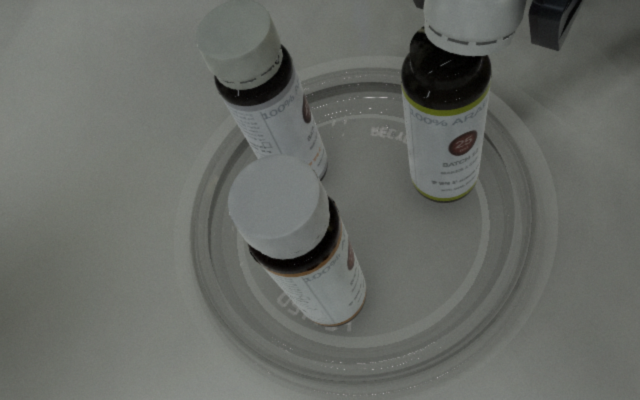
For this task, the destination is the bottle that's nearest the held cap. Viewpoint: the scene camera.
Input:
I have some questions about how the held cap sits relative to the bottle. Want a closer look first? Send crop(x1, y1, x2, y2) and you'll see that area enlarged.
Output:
crop(380, 0, 560, 180)
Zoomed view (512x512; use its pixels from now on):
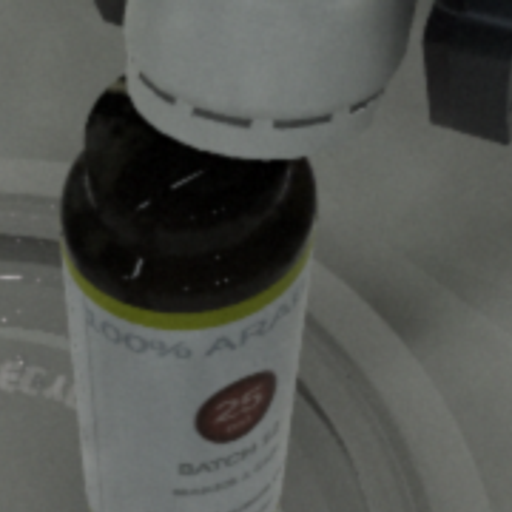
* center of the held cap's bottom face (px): (252, 87)
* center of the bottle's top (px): (187, 130)
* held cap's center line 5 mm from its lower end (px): (263, 31)
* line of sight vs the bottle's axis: 42 degrees
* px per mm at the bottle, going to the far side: 8.7
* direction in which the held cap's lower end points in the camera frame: [0.04, 0.64, 0.76]
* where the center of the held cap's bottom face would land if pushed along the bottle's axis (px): (247, 159)

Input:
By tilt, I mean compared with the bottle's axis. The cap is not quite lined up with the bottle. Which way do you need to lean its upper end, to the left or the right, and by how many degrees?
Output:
To the left, 6°

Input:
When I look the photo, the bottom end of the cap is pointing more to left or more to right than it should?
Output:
left

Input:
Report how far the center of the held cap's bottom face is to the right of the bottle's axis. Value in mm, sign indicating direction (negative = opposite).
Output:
5.3

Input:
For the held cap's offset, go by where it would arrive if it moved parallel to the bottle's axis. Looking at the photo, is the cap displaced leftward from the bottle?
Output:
No

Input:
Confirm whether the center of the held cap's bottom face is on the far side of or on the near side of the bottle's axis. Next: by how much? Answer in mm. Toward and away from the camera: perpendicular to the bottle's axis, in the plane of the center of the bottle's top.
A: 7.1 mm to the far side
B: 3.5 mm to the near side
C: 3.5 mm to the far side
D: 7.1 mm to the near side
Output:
B

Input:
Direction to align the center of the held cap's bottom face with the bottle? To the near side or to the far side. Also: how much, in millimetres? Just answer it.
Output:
far side, 3.5 mm

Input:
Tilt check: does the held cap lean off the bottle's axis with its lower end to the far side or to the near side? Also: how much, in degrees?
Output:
near side, 15 degrees

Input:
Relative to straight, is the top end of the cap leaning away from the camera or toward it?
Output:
It leans 15 degrees away from the camera.
